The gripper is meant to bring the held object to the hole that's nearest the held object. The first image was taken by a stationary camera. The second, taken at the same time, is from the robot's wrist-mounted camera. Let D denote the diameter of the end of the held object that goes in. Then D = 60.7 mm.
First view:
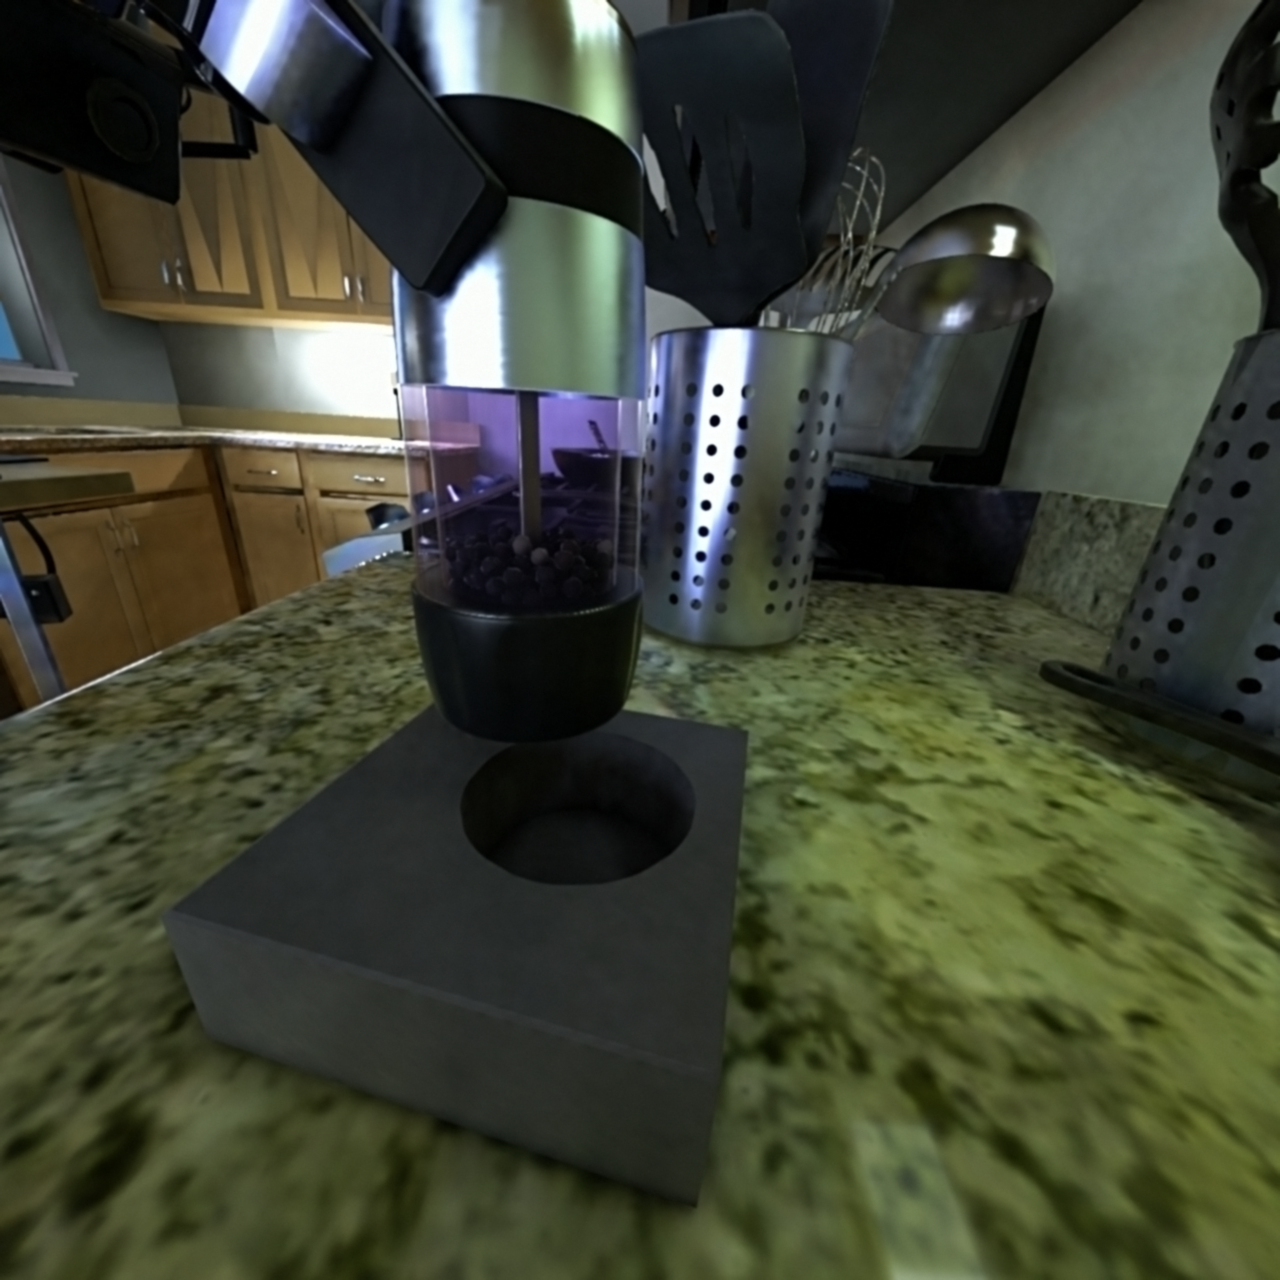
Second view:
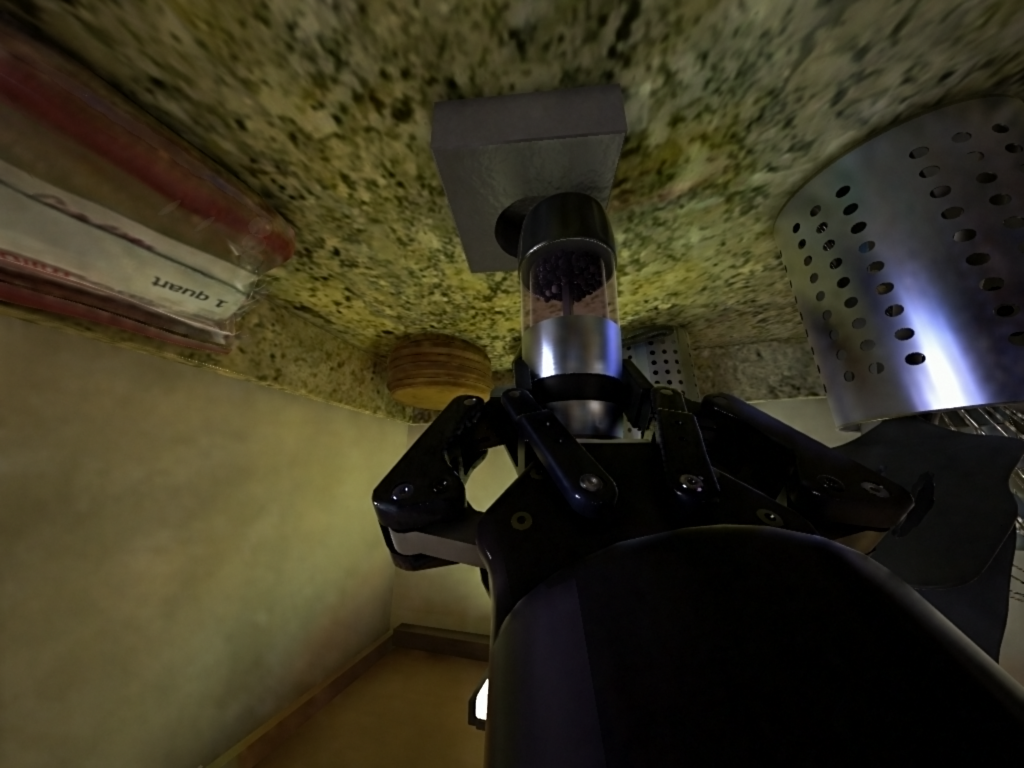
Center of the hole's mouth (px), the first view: [581, 792]
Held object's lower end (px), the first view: [535, 694]
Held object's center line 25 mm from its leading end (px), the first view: [533, 615]
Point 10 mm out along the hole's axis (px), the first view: [581, 761]
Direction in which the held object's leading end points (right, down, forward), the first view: [-0.05, 0.92, 0.39]
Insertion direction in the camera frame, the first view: [-0.06, 0.93, 0.37]
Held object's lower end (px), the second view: [563, 227]
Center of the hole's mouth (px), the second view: [536, 232]
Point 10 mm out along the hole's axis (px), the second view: [536, 243]
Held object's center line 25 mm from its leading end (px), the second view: [565, 259]
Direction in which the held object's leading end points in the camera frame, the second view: [0.01, -0.96, 0.29]
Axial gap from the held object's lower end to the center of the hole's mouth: 17.1 mm
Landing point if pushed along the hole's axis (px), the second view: [562, 207]
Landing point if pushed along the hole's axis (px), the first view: [536, 743]
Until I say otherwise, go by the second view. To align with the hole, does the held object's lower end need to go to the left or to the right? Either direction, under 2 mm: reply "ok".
Left
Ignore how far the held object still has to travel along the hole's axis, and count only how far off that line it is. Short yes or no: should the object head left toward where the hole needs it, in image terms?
Yes
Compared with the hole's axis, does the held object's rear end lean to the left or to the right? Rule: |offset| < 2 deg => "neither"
neither
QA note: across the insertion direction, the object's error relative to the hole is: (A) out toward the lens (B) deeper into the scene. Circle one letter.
A
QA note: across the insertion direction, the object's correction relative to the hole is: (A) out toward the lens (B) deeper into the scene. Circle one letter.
B
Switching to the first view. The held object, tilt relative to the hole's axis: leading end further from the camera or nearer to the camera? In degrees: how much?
Further, 0.9 deg
